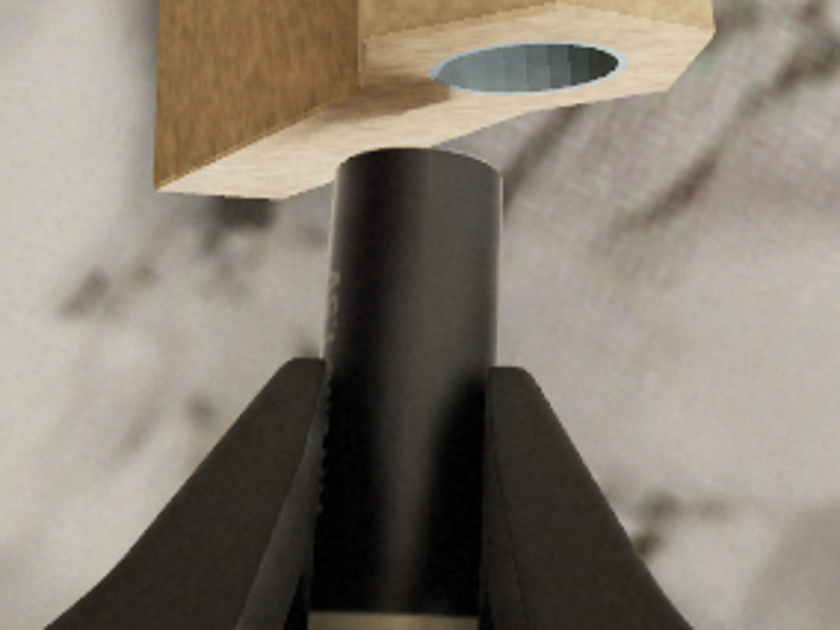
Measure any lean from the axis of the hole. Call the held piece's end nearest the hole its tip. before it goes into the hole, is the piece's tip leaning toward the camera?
no

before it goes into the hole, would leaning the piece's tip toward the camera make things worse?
no

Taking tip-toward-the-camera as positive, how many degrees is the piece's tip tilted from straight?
-6.1 degrees

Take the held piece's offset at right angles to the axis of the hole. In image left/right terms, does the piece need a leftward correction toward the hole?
No

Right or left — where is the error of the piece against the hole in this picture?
Left

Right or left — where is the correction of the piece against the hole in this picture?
Right

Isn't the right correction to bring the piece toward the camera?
Yes

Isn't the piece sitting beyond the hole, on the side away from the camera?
Yes

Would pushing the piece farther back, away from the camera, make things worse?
Yes

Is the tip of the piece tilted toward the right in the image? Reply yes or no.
yes

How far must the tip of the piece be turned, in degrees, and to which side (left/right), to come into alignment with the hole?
4.8 degrees, left
